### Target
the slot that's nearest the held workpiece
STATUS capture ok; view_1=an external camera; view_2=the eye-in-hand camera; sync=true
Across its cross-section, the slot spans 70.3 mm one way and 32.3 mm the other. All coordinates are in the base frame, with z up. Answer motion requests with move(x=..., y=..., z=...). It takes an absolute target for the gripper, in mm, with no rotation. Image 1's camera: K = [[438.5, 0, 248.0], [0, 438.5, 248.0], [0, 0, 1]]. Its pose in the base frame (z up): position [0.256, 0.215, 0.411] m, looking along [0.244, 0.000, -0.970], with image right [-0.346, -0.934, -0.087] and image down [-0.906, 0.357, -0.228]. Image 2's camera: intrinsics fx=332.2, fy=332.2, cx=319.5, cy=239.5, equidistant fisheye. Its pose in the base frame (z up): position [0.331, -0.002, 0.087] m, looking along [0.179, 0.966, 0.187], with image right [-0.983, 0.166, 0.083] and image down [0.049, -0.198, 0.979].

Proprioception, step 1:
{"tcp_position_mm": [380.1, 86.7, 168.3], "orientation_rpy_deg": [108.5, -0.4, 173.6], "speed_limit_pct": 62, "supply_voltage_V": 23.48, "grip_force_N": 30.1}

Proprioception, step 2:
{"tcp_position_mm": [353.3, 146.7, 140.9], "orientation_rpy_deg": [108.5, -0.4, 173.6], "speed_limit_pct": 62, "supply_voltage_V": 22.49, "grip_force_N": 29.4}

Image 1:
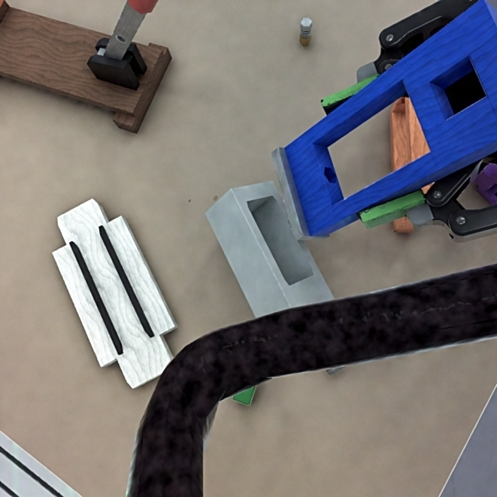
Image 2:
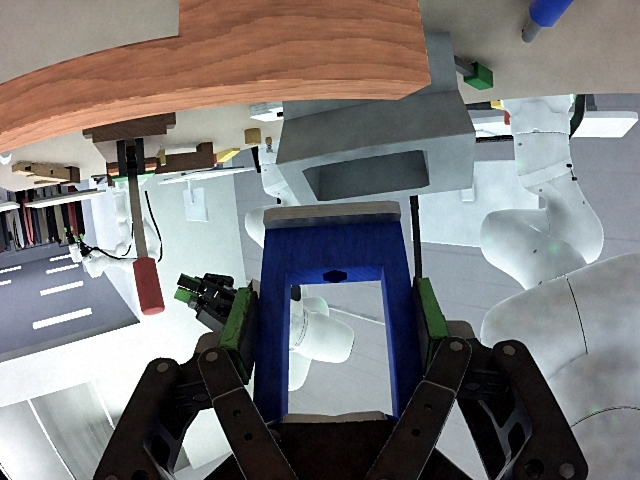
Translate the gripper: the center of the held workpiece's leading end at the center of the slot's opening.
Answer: move(x=333.6, y=166.9, z=119.2)
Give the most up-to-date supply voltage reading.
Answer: 22.49 V
